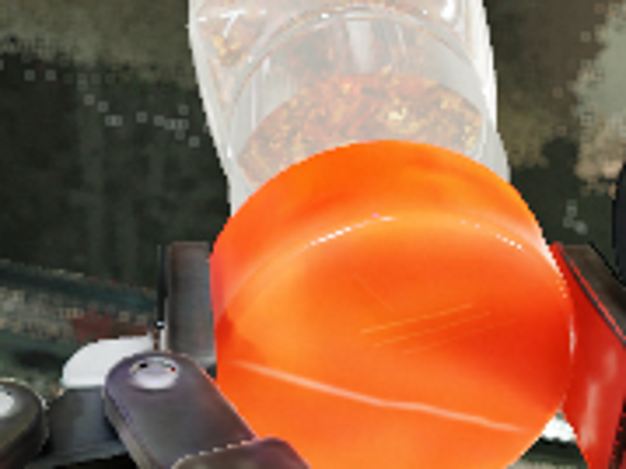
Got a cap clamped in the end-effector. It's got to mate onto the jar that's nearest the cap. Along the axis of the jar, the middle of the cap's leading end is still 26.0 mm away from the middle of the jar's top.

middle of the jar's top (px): x=371, y=196
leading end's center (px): x=376, y=295
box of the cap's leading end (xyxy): [202, 138, 544, 426]
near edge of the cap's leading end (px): x=347, y=141
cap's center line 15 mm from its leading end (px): x=390, y=353
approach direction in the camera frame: [0.05, -0.66, 0.75]
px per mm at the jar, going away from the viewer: 4.6
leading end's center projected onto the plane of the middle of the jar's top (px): x=360, y=199
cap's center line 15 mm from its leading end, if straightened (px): x=386, y=360
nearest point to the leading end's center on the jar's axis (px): x=388, y=292
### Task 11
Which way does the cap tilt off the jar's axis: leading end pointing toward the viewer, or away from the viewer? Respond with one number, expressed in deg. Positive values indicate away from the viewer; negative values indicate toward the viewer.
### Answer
+5
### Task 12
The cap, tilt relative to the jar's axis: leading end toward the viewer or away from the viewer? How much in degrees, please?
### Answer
5° away
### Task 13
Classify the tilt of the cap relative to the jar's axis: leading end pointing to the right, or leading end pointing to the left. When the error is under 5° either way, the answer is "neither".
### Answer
neither
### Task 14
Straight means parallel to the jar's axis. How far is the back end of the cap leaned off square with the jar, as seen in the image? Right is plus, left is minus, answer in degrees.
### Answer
3°
